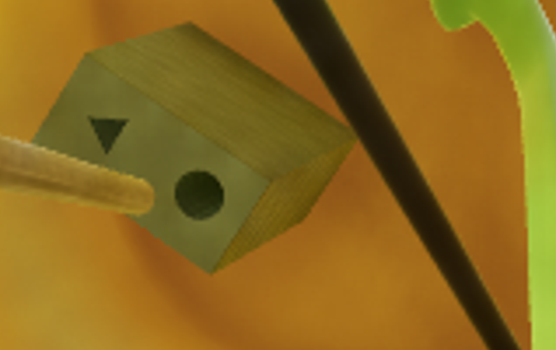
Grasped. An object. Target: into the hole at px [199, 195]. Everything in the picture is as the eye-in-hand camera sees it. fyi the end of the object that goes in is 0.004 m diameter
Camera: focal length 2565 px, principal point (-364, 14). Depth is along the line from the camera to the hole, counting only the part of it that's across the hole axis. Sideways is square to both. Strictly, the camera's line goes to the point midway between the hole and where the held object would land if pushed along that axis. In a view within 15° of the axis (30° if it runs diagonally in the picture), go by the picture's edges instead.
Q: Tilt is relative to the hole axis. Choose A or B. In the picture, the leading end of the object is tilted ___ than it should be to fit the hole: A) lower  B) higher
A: A

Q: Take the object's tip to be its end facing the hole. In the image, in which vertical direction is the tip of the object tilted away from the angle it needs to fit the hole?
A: Down

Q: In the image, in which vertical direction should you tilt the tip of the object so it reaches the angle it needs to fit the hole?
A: Up

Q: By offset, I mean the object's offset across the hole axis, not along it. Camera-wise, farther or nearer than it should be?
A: Nearer

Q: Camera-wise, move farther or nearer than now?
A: Farther

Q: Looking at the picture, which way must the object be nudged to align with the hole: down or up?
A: Down

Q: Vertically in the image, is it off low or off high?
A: High

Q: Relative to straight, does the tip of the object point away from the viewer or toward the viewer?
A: away
